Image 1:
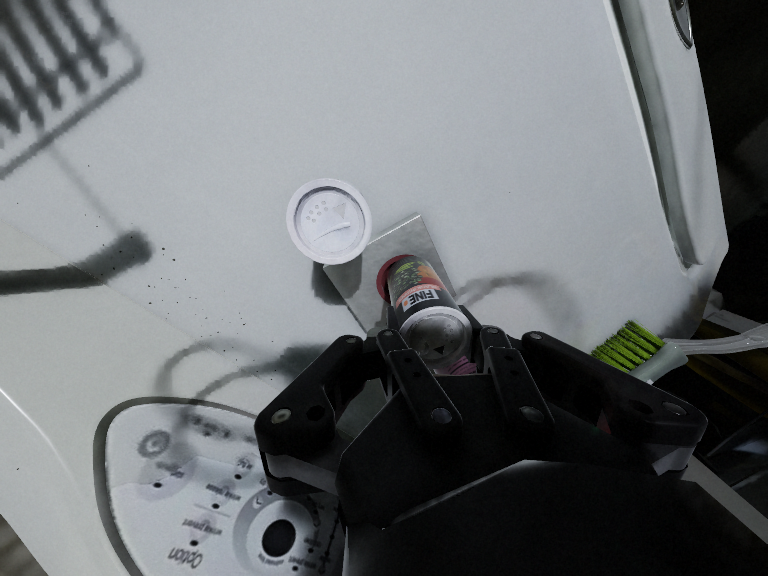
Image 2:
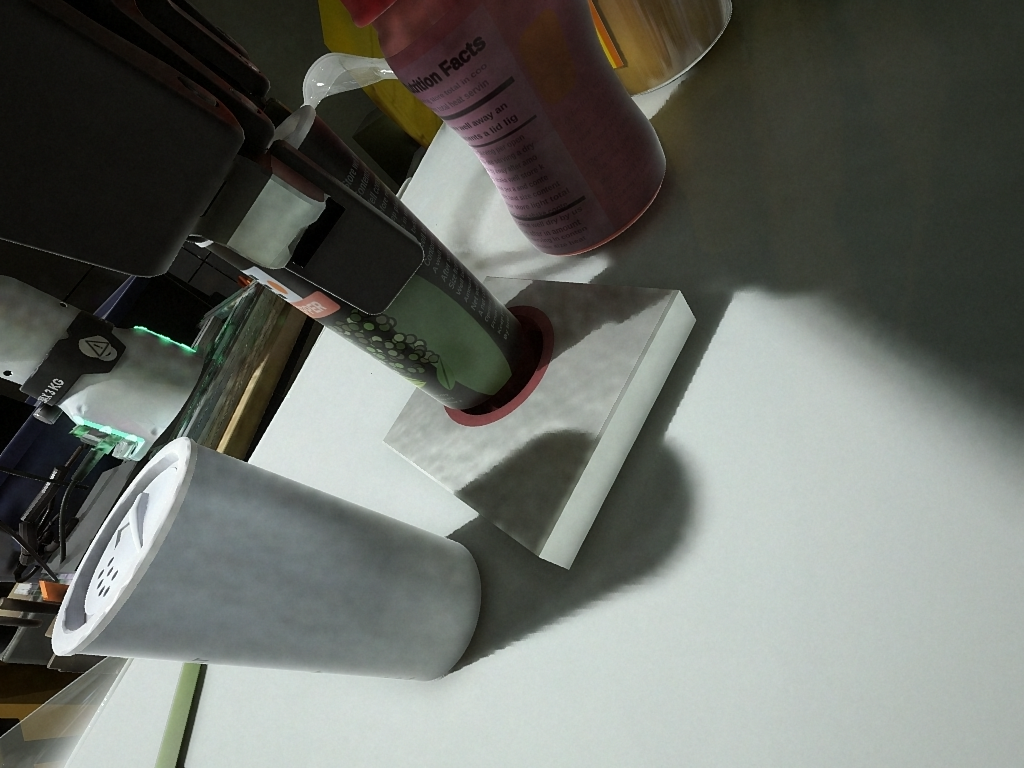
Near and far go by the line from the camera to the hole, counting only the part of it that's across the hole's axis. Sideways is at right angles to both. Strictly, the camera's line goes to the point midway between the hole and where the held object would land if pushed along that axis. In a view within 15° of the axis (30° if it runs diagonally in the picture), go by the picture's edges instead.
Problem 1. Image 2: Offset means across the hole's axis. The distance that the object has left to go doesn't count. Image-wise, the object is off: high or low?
Low
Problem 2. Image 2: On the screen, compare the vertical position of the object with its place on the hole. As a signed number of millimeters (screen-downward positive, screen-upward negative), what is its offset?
+2.9 mm
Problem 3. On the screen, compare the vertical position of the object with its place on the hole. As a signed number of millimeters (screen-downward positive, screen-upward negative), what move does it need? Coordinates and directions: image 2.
-2.9 mm
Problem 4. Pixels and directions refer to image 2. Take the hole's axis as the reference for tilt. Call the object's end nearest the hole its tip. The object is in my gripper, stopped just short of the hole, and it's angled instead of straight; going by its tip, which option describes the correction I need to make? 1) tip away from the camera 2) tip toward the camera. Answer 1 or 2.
2
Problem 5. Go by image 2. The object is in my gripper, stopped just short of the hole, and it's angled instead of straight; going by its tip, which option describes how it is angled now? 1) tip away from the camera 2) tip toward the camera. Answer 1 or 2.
1
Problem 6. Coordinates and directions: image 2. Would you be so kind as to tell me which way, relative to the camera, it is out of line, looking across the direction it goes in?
Away from the camera
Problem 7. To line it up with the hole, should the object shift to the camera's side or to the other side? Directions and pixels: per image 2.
the camera's side
